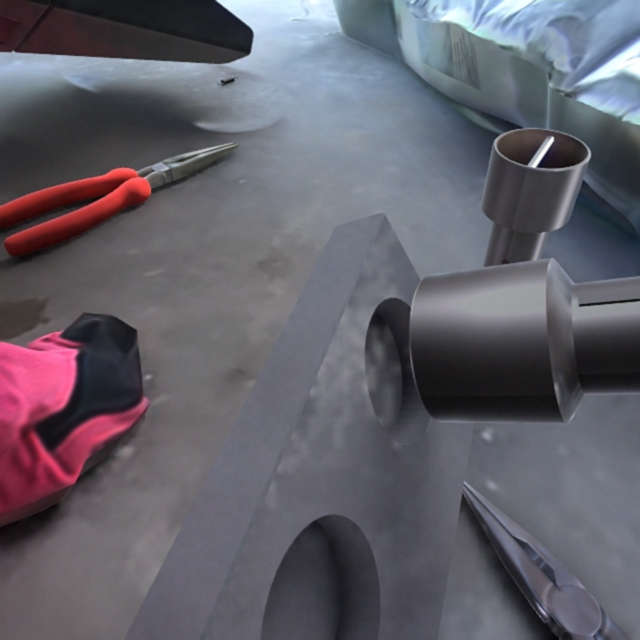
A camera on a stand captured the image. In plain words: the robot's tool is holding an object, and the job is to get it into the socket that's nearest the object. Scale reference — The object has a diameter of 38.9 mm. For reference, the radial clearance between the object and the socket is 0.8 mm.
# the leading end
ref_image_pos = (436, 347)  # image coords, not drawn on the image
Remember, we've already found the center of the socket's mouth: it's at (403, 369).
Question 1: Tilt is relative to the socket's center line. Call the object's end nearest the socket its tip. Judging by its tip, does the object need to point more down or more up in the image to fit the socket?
down

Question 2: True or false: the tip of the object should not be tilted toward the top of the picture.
True

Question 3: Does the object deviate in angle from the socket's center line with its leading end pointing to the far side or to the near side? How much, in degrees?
near side, 4 deg

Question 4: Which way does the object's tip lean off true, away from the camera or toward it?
Toward

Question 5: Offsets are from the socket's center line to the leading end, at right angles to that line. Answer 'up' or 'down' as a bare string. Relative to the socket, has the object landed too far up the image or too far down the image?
up

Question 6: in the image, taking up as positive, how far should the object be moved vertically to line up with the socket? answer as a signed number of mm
-5 mm
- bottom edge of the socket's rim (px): (412, 443)
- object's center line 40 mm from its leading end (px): (606, 337)
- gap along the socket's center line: 10 mm
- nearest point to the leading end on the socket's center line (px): (438, 366)
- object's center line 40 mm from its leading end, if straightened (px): (604, 327)
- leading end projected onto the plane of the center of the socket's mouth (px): (401, 351)
